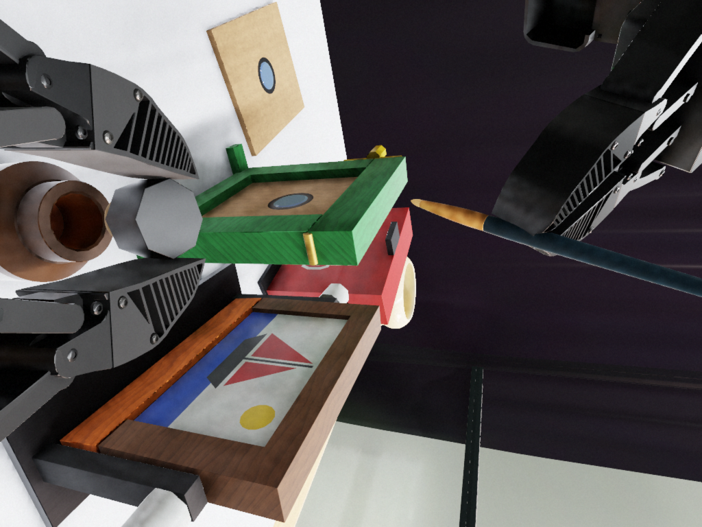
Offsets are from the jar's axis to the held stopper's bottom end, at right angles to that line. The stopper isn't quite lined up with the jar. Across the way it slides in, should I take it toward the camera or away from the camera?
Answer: toward
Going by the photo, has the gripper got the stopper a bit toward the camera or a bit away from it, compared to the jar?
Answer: A bit away from the camera, 10.1 mm.
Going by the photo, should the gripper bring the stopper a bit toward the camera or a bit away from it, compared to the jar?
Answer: A bit toward the camera, 10.1 mm.
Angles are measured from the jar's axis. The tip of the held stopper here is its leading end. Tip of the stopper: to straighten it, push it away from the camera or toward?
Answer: Toward
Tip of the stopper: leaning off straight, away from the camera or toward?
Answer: Away
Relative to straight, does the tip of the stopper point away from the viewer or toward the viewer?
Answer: away
